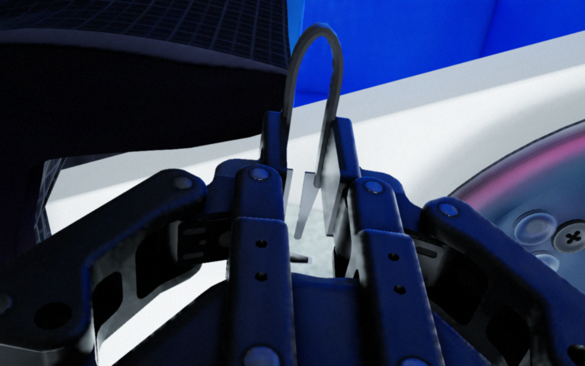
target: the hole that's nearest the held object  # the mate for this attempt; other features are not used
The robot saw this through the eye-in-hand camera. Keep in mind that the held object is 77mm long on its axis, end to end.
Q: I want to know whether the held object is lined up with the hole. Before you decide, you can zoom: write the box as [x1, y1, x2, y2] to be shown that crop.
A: [200, 110, 370, 280]
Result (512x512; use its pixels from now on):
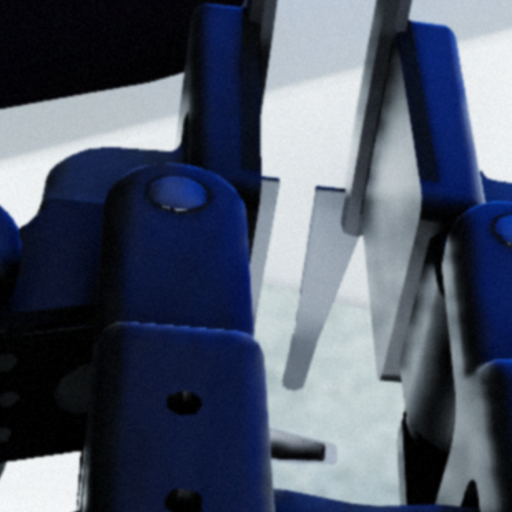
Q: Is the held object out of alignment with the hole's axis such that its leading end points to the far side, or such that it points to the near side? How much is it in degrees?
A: 3° to the near side
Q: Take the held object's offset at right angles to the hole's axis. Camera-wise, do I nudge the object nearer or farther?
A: farther
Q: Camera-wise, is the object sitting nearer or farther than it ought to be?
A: nearer
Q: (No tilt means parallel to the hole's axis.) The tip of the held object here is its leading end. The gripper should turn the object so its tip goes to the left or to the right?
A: So the tip goes to the left.
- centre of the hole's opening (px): [260, 441]
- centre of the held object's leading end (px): [265, 384]
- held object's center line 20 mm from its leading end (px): [288, 243]
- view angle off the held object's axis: 55°
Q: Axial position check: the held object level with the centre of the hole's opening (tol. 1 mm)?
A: no
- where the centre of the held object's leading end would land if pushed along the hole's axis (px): [244, 445]
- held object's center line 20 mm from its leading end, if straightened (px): [307, 253]
